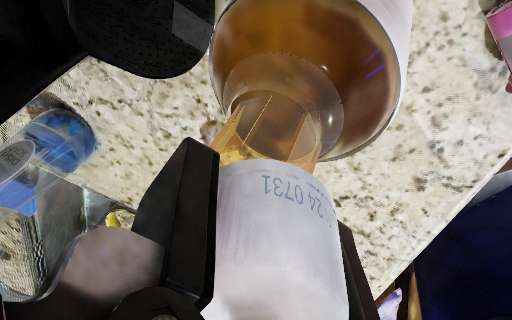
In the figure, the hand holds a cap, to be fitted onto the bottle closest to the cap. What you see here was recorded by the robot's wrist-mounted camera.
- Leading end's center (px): (262, 216)
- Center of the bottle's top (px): (247, 190)
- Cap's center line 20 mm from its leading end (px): (255, 300)
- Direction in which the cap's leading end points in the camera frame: [0.07, -0.60, 0.80]
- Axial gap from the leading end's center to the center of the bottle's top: 6 mm
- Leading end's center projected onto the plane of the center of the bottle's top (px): (270, 196)
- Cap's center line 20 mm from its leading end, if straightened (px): (227, 295)
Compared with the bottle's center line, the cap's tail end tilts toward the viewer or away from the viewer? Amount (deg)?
Toward, 5°
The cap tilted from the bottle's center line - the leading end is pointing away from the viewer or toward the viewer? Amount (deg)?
Away, 5°
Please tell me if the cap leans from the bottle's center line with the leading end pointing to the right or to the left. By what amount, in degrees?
Left, 13°
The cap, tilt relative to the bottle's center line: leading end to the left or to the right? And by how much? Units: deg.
Left, 13°
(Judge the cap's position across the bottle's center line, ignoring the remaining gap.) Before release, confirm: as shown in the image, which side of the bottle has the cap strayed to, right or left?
Right
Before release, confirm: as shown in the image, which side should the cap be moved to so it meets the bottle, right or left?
Left
